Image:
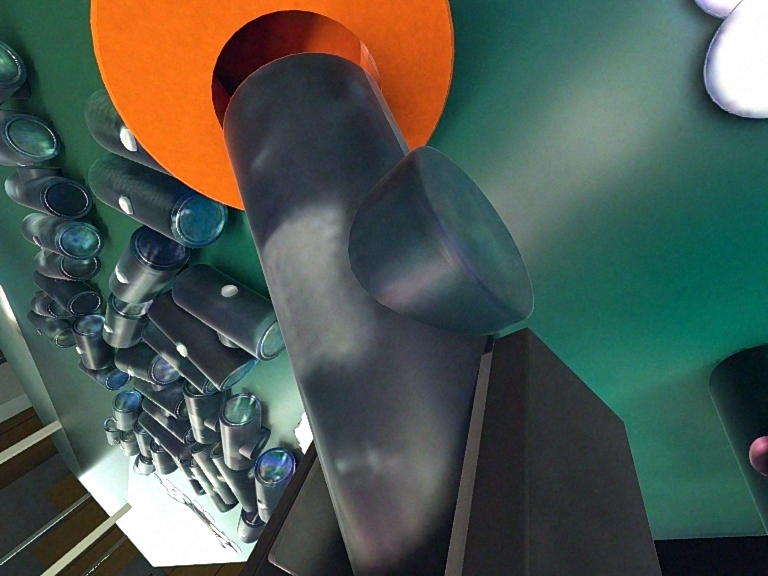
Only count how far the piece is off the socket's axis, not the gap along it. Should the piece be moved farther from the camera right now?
Yes
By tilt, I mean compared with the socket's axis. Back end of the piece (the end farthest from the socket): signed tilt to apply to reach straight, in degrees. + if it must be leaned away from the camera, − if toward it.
-9°
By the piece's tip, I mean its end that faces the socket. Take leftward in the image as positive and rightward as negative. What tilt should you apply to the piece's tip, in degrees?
-5°
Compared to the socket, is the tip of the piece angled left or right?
Left.
